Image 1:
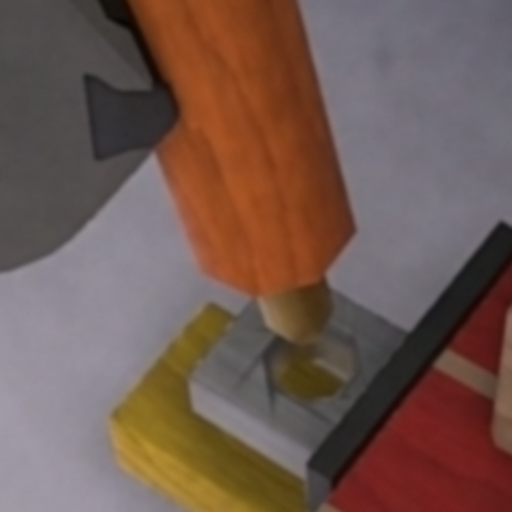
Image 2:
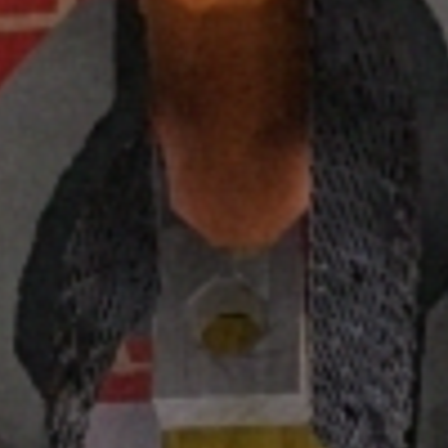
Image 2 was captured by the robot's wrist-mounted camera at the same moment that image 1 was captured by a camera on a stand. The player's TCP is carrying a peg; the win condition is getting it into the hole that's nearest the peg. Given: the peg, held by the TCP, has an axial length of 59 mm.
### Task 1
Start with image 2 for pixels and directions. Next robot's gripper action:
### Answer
Swing the peg's upper end 2 degrees to the left and 8 degrees away from the viewer, pivoting on its bottom. Move the peg 3.4 mm to the left and 1.3 mm toward the viewer. Then guide it straight in.
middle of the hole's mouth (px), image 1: (311, 361)
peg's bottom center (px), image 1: (306, 330)
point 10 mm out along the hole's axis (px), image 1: (309, 306)
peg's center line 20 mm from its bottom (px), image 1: (263, 197)
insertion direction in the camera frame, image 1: [0.15, 0.47, 0.87]
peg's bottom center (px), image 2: (245, 244)
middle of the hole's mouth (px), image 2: (227, 317)
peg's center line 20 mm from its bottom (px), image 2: (239, 161)
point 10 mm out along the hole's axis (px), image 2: (217, 271)
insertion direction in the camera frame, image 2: [0.11, 0.71, 0.70]
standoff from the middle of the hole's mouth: 11.8 mm
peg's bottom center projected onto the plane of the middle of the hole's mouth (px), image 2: (255, 300)
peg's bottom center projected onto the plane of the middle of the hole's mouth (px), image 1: (308, 395)
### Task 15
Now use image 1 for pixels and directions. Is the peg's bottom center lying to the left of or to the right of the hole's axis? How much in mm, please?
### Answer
left, 0.4 mm
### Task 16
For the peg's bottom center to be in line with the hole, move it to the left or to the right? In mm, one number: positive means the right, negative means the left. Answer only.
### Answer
+0.4
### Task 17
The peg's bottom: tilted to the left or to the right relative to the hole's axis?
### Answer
right
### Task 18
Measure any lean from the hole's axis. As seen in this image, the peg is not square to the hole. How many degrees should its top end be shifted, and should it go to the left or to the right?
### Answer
9 degrees, to the right
